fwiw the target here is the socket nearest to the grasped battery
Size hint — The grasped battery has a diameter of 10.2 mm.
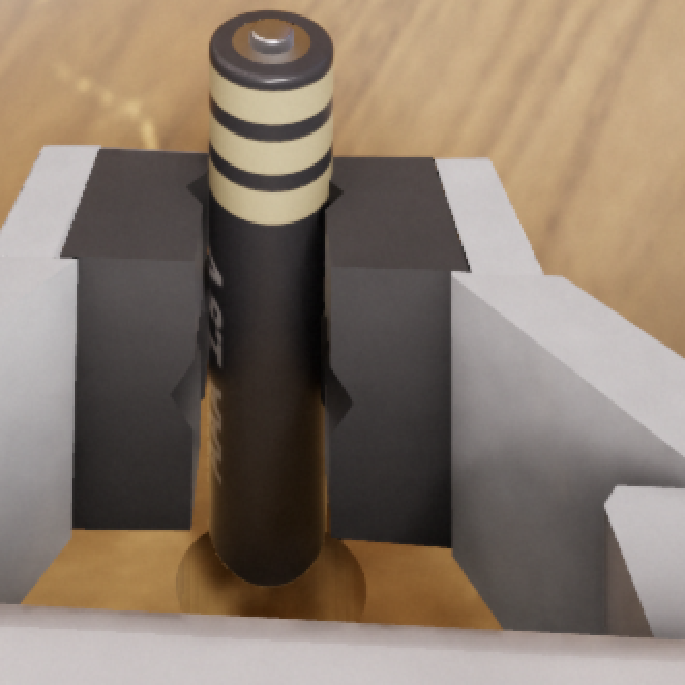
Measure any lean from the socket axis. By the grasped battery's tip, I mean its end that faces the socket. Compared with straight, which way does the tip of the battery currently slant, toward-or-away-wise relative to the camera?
Away from the camera
